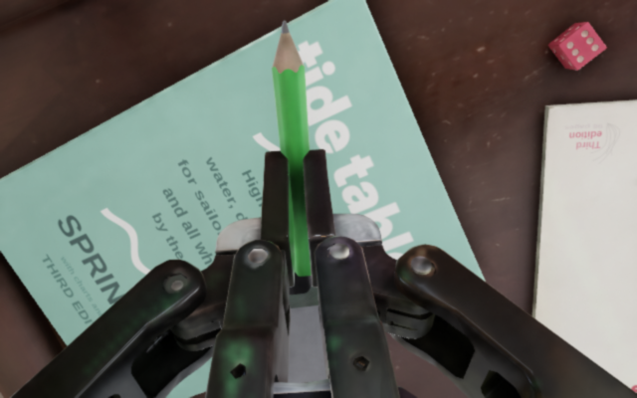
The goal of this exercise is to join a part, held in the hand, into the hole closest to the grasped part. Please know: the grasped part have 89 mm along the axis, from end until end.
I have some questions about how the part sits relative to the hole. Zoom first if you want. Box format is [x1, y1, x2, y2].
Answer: [230, 200, 370, 340]
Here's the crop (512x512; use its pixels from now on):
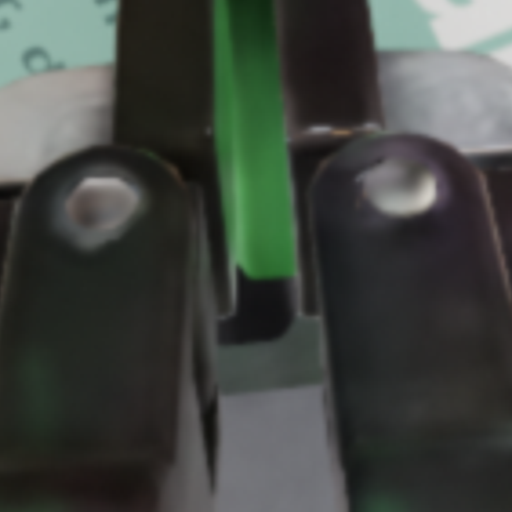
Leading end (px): (273, 250)
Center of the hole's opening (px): (248, 300)
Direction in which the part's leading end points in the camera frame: [0.04, 0.80, 0.60]
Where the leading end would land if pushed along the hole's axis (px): (279, 280)

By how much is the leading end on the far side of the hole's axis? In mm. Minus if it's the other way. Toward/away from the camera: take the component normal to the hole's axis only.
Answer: 1.7

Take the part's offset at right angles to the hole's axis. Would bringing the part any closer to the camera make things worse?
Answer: No

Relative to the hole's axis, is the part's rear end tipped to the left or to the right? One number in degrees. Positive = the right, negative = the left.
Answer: 4.8

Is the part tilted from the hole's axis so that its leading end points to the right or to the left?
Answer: Left

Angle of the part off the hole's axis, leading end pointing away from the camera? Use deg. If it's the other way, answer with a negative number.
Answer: 0.0
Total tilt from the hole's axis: 4.8°
